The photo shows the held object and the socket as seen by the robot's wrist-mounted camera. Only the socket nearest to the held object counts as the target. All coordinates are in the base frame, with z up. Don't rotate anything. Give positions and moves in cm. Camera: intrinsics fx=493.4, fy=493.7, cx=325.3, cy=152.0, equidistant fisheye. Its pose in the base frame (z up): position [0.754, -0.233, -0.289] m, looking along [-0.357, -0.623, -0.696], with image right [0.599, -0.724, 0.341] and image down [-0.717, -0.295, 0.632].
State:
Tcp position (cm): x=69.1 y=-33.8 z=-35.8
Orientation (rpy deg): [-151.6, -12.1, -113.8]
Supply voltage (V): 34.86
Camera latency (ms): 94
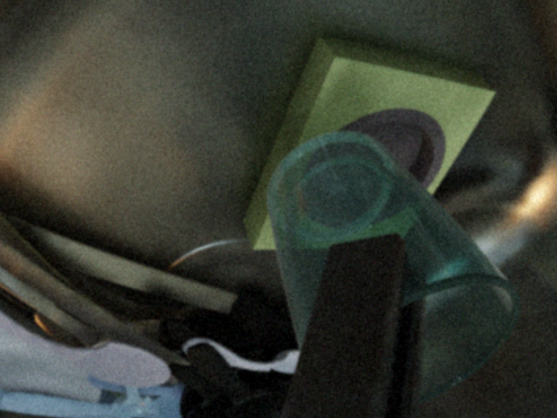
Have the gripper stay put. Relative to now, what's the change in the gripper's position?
x=0.0 y=0.0 z=0.0

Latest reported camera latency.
94 ms
